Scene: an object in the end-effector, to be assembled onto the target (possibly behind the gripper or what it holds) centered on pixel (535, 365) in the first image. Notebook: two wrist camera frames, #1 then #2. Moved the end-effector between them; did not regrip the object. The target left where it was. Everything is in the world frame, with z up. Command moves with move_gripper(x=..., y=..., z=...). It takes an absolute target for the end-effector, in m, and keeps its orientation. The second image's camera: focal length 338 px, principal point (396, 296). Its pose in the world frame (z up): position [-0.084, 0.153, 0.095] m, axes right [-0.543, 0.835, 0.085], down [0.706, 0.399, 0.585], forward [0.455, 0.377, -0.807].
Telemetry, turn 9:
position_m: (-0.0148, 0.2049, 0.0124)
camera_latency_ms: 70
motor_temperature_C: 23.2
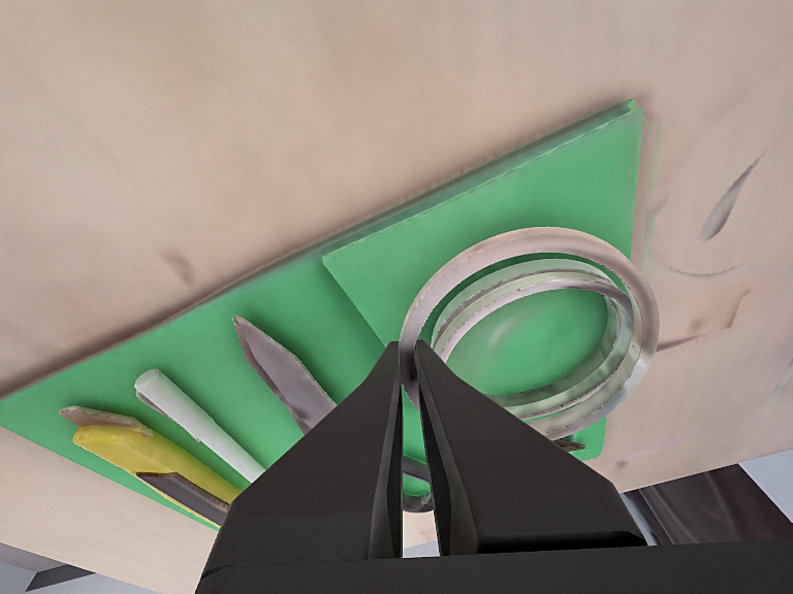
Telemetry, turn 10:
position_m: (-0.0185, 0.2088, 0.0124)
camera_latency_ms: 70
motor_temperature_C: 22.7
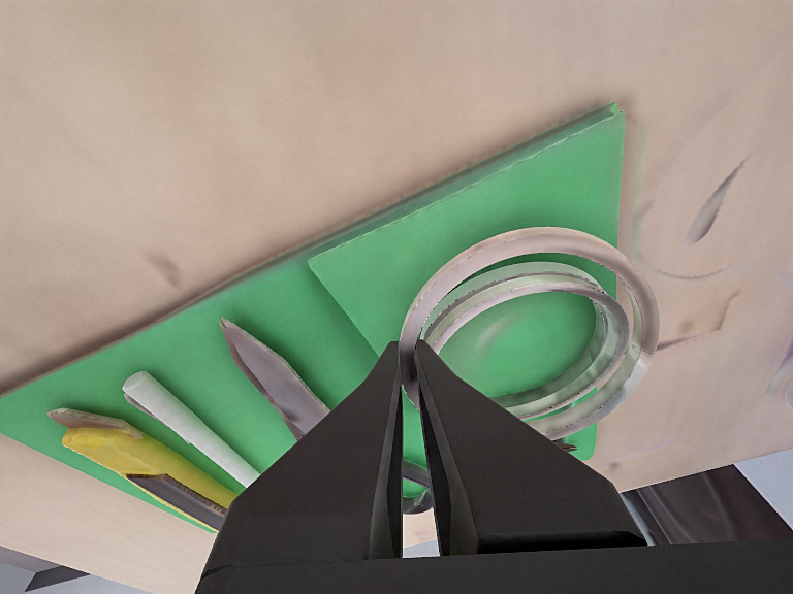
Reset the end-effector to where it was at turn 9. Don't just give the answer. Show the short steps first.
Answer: Now at (-0.0185, 0.2088, 0.0124)
Move by (0.0037, -0.0039, 0.0000)
x: -0.0185 + 0.0037 = -0.0148
y: 0.2088 - 0.0039 = 0.2049
z: 0.0124 + 0.0000 = 0.0124
=> move_gripper(x=-0.0148, y=0.2049, z=0.0124)
